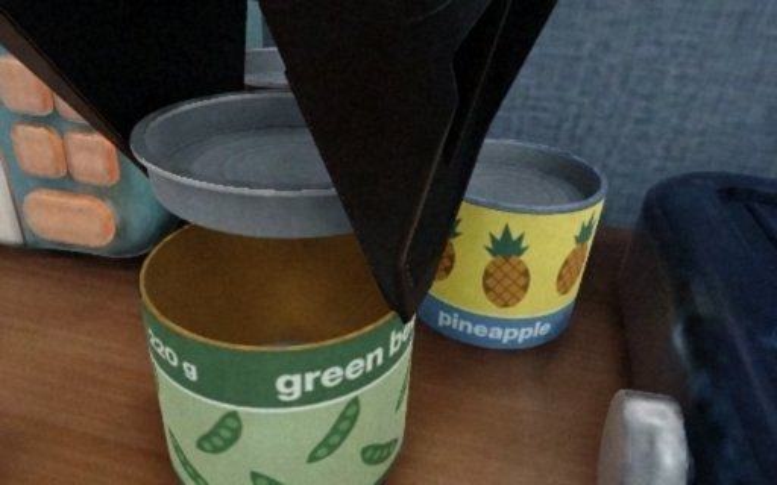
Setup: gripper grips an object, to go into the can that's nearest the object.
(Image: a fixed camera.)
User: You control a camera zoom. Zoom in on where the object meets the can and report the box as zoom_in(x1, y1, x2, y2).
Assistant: zoom_in(40, 0, 500, 460)
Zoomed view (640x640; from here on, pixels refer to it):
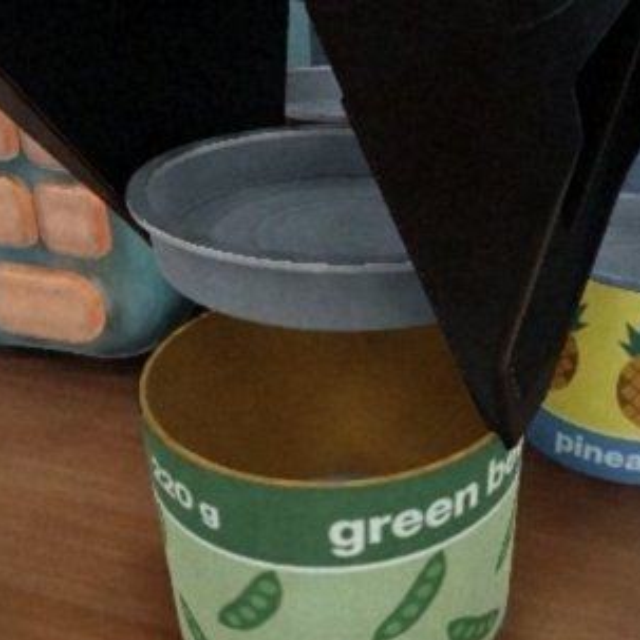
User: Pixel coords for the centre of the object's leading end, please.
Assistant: (353, 243)
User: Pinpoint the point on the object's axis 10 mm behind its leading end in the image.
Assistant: (352, 183)
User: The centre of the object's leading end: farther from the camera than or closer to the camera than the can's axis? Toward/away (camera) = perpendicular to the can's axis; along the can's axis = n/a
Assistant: farther
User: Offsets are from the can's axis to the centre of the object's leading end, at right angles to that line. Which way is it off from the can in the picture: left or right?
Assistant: Right
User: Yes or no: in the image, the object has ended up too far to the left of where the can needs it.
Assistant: No
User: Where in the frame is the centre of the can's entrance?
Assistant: (341, 364)
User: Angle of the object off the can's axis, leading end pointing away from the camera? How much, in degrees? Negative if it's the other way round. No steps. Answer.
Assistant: 0
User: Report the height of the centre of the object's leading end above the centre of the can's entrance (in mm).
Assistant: 19.8
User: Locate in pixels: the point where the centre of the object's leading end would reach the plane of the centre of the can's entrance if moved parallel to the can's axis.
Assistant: (355, 350)
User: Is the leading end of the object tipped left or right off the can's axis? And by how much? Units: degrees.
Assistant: 0°
